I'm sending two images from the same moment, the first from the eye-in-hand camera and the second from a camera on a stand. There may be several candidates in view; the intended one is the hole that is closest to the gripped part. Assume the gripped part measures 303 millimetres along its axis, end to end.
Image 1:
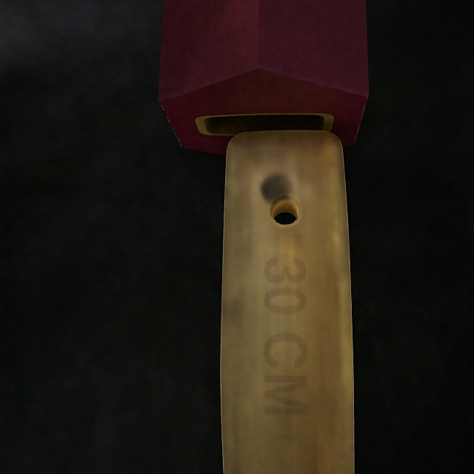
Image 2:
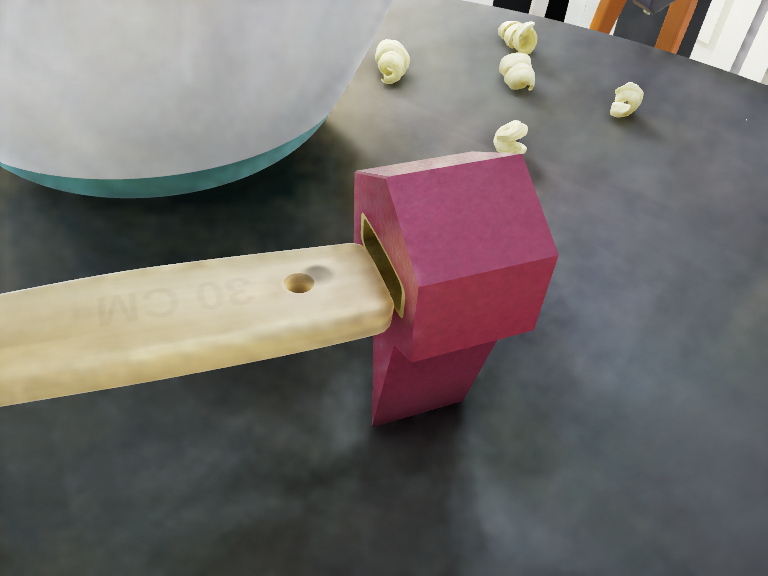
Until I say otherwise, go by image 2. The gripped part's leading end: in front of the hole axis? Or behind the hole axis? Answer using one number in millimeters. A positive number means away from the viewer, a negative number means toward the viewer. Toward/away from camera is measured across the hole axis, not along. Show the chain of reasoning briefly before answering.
Image 2: leading end at (379, 284), hole at (381, 263)
Image 1: leading end at (283, 136), hole at (264, 125)
Let g be the gap along the axis, d the offset away from image 2's camera, and s the offset downward in image 2
s ≈ 4.6 mm
In image 2 it looks 1.4 mm out along the axis: 0.96 g + 0.28 d = 1.4
In image 1 it looks 4.3 mm across the axis (right is positive): -0.66 d + 0.75 s = 4.3
Solving: g = 1.8 mm, d = -1.3 mm
Answer: -1.3

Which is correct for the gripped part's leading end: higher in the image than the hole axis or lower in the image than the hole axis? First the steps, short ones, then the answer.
Leading end at (379, 284), hole at (381, 263)
Gap along the axis ≈ 1.9 mm
Pushed straight in, it lands at (386, 282)
Its miss has a component of 19.7 px toward the bottom of the picture
Scale that way ≈ 4.24 px/mm
Offset = 19.7 / 4.24 = 4.6 mm
Answer: lower

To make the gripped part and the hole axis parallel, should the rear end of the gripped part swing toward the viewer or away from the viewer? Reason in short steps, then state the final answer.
Leading end at (379, 284)
50 mm back along its center line: (152, 320)
If it were straight, that would be at (156, 333)
The difference has a component of 1.8 px toward the viewer
At about 0.5 px/mm, that's 1.8 / 0.5 = 3.6 mm
Its rear end leans asin(3.6 / 50) = 4° that way, so its leading end points away from the viewer
Answer: away

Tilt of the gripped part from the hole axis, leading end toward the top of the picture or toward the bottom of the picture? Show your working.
Leading end at (379, 284)
50 mm back along its center line: (152, 320)
If it were straight, that would be at (156, 333)
The difference has a component of 14.1 px toward the top of the picture
At about 4.8 px/mm, that's 14.1 / 4.8 = 2.9 mm
Its rear end leans asin(2.9 / 50) = 3° that way, so its leading end points toward the bottom of the picture
Answer: down
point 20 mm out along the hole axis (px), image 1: (263, 212)
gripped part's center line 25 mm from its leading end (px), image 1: (283, 243)
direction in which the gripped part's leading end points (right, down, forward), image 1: [0.02, -0.95, 0.32]
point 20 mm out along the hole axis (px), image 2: (298, 281)
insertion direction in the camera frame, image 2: [0.94, -0.21, 0.27]
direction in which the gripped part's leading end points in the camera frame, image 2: [0.93, -0.15, 0.34]
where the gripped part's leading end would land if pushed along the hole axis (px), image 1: (283, 129)

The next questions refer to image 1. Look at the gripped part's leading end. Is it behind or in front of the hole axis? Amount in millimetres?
2.2 mm behind
